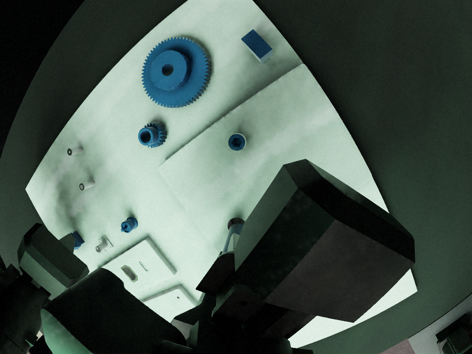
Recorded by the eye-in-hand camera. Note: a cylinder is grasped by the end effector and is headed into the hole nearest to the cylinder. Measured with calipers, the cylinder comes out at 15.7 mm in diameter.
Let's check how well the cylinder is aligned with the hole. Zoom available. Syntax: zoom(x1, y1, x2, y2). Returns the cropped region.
zoom(180, 180, 280, 280)
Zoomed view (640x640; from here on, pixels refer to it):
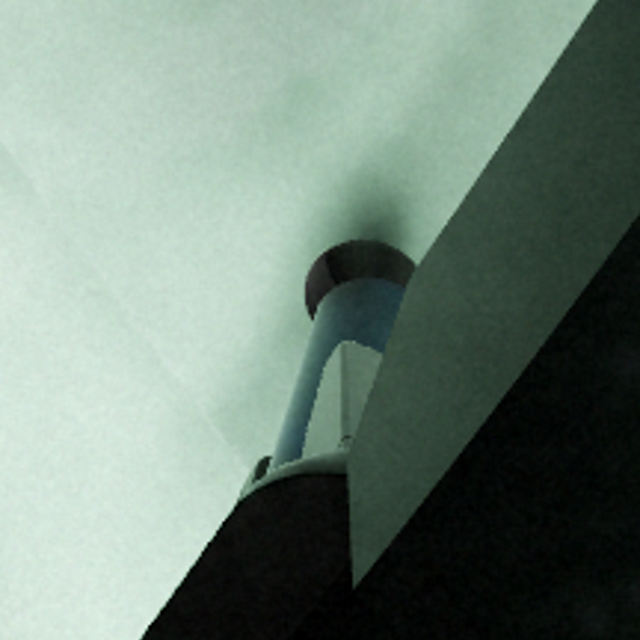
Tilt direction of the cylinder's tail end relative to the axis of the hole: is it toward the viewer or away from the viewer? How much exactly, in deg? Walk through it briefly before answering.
If it were straight, the cylinder would be seen about 28° from end-on
It's seen about 30° from end-on
Its tail end leans 30 - 28 = 2° away from the viewer, so its leading end points toward the viewer
=> 2° away
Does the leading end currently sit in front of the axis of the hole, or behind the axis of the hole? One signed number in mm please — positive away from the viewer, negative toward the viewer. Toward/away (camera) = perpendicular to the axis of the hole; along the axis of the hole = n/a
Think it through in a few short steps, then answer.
Leading end at (373, 328), hole at (366, 298)
Gap along the axis ≈ 2.3 mm
Pushed straight in, it lands at (375, 320)
Its miss has a component of 17.8 px away from the viewer
Scale that way ≈ 6.6 px/mm
Offset = 17.8 / 6.6 = 2.7 mm
=> 2.7
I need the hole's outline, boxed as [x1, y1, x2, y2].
[305, 240, 429, 353]
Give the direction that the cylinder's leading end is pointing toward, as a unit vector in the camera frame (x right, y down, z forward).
[0.12, -0.29, 0.95]
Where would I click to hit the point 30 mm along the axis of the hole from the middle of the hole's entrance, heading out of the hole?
(323, 407)
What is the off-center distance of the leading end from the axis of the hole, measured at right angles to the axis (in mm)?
3.5
